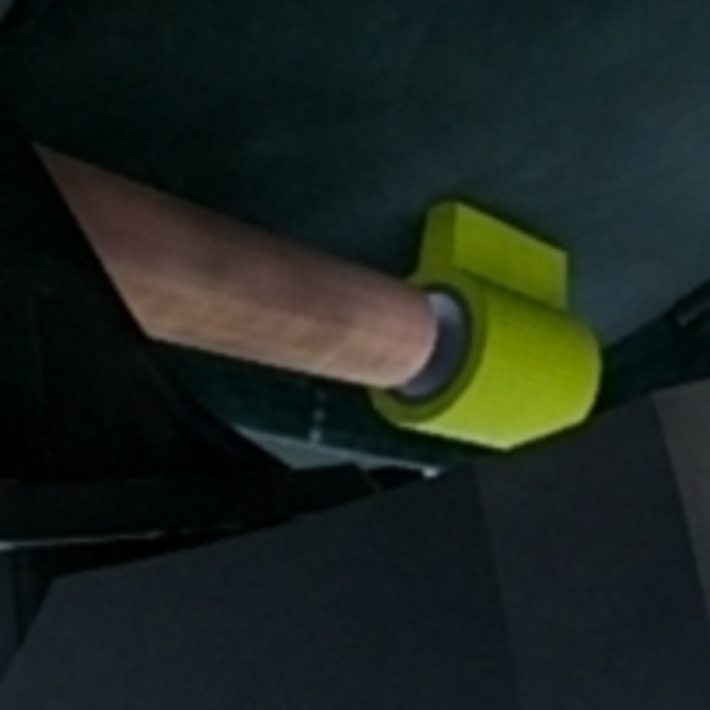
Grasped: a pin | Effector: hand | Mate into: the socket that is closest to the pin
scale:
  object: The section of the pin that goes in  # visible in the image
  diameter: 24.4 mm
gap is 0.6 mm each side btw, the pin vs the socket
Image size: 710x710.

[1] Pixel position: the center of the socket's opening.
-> (423, 344)
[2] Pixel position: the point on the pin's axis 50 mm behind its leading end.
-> (250, 293)
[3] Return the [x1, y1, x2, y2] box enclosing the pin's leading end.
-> [356, 284, 440, 386]
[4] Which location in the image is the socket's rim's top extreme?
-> (441, 294)
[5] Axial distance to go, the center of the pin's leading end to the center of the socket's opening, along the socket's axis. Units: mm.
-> 19 mm
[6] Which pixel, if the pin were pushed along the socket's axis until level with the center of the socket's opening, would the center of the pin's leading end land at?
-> (446, 351)
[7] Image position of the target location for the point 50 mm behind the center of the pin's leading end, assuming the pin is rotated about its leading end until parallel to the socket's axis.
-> (231, 278)
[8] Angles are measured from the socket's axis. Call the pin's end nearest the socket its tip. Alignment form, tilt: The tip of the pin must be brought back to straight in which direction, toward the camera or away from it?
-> The tip must be brought back 8.3° toward the camera.
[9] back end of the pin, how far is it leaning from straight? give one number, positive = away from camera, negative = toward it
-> -8.3°
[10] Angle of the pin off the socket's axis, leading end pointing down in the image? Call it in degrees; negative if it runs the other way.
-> -1.7
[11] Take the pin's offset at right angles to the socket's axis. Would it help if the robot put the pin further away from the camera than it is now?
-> Yes
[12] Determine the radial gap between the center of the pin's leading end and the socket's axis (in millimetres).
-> 8 mm
